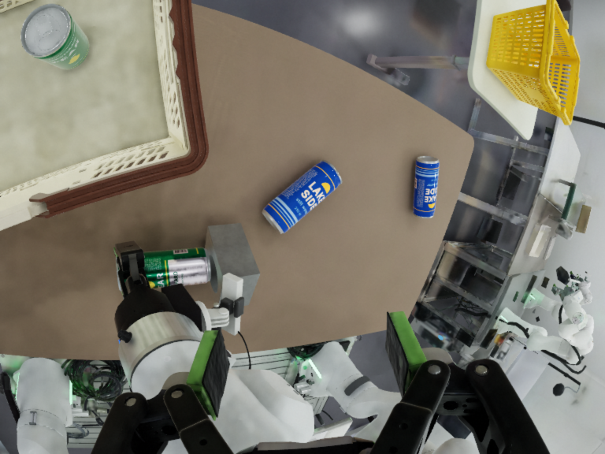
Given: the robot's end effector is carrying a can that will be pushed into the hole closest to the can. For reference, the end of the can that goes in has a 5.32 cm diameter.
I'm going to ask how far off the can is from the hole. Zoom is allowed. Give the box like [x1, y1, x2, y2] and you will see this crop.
[110, 220, 230, 340]
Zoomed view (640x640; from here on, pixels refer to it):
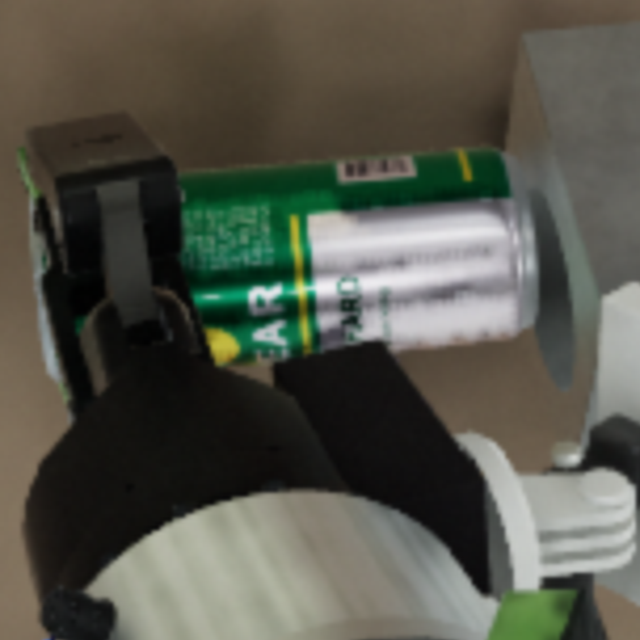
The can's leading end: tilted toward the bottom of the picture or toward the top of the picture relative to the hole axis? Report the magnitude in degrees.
1.9 deg down
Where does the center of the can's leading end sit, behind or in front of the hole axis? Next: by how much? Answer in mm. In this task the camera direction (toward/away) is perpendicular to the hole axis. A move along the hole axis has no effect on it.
Can't tell exactly from this view: somewhere between 7 mm in front and 16 mm behind. I'd look again from closer, or from another side.
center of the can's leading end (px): (522, 240)
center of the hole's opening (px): (547, 288)
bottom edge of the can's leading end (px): (532, 326)
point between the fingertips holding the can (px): (69, 242)
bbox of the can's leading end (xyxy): [507, 153, 539, 326]
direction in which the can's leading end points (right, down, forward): [0.89, -0.06, 0.45]
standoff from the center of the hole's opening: 4 mm
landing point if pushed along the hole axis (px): (535, 238)
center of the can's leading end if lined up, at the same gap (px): (534, 290)
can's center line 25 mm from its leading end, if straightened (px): (435, 251)
